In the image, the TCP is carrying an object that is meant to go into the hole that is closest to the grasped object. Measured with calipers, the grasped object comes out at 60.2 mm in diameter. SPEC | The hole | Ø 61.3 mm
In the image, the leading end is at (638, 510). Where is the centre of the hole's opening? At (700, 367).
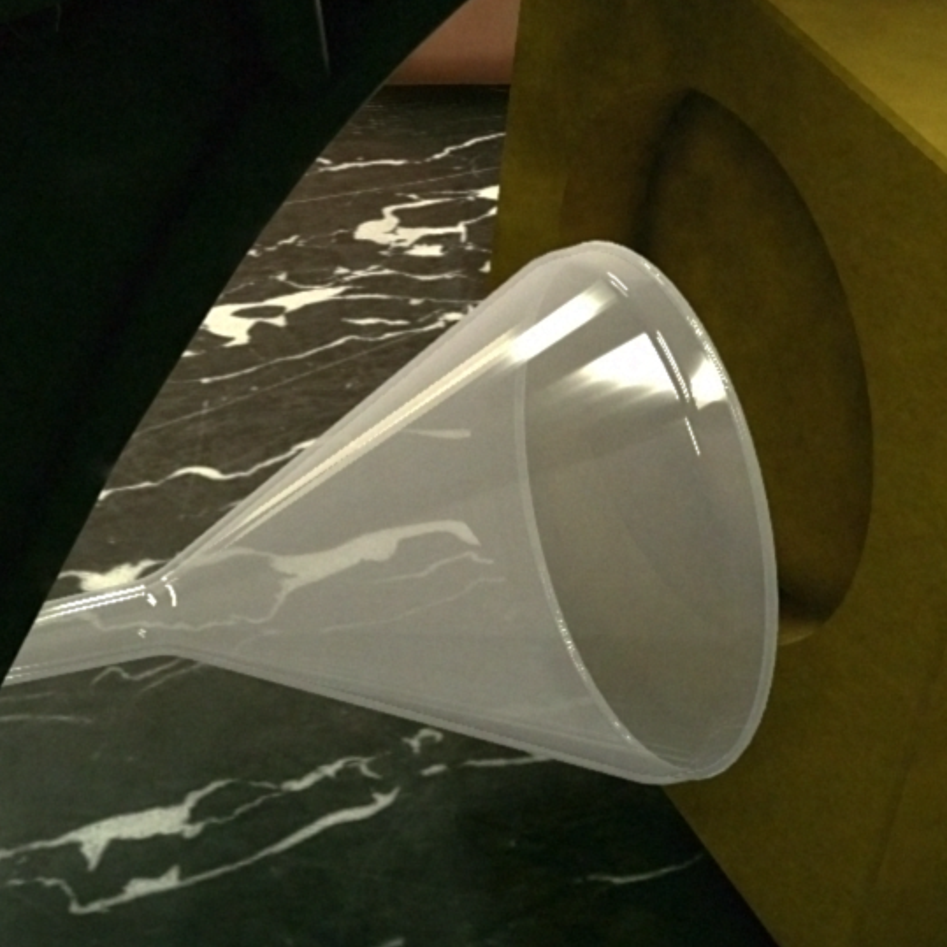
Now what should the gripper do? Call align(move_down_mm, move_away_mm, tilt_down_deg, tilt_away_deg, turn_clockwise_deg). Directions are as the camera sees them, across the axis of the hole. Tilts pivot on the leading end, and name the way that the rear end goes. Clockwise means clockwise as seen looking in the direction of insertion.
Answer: align(-13.1, -13.1, 3, -2, 0)
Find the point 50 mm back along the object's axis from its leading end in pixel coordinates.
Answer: (208, 604)
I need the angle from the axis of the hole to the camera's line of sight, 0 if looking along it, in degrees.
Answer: 60 degrees
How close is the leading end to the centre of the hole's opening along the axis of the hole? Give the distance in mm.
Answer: 5.0 mm
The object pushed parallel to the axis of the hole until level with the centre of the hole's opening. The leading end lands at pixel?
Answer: (676, 499)
